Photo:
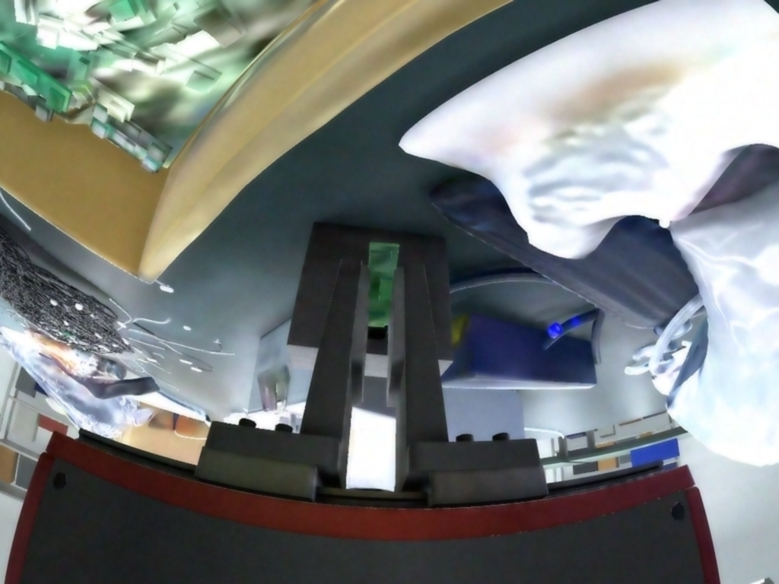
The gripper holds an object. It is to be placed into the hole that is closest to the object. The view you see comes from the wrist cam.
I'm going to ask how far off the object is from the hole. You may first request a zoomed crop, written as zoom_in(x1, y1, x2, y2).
zoom_in(320, 260, 440, 380)
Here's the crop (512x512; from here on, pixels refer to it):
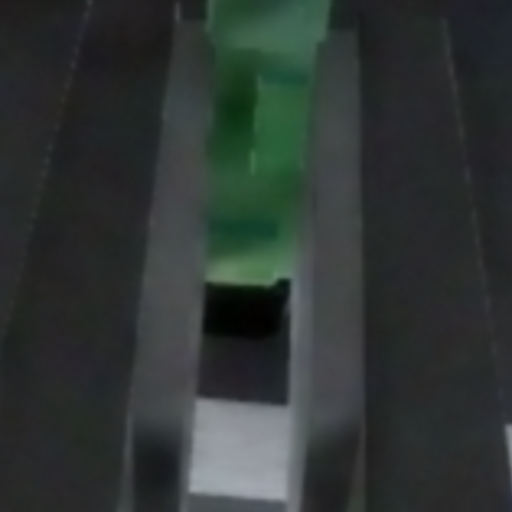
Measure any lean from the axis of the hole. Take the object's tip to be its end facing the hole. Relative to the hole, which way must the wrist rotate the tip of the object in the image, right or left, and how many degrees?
Left, 6 degrees
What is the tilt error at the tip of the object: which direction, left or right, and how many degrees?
Right, 6°
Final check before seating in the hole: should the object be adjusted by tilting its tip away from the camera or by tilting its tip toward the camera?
It should be adjusted by tilting its tip 8° away from the camera.
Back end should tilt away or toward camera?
toward
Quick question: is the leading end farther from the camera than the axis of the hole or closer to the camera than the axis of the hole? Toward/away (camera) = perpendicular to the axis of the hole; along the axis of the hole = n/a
closer
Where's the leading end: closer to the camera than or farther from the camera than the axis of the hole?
closer
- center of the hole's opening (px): [235, 313]
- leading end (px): [247, 278]
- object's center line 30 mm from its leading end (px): [266, 41]
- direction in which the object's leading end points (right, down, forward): [-0.07, 0.66, 0.75]
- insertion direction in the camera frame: [-0.14, 0.53, 0.84]
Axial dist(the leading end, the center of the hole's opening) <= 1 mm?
no
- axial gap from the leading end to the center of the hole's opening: 0.0143 m
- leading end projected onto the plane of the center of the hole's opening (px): [231, 343]
